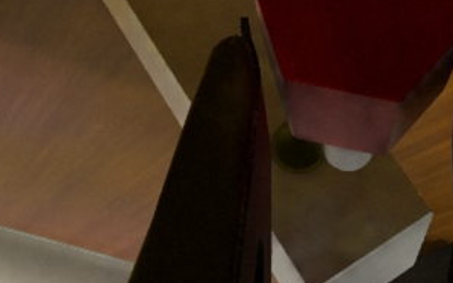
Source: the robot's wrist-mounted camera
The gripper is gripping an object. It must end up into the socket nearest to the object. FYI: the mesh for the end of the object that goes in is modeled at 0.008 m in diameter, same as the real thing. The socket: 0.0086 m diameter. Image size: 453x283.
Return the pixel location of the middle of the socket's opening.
(299, 145)
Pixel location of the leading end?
(348, 147)
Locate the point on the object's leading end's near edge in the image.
(347, 172)
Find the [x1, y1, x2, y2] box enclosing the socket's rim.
[275, 123, 323, 169]
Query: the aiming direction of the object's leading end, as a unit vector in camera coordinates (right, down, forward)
[-0.03, 0.32, 0.95]
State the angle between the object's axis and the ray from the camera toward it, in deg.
10
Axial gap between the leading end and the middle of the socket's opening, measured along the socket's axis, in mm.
21.9 mm
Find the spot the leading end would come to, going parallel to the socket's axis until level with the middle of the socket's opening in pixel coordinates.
(344, 186)
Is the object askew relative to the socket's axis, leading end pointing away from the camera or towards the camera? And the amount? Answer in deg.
9° away
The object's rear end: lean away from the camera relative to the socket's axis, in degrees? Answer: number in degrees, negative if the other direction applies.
-9
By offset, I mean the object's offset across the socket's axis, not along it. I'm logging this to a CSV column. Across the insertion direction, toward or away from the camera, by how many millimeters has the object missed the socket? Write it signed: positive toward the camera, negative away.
7.4
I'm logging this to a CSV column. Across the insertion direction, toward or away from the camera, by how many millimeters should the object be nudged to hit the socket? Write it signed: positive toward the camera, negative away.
-7.4
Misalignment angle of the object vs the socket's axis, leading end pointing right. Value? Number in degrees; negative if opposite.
+1
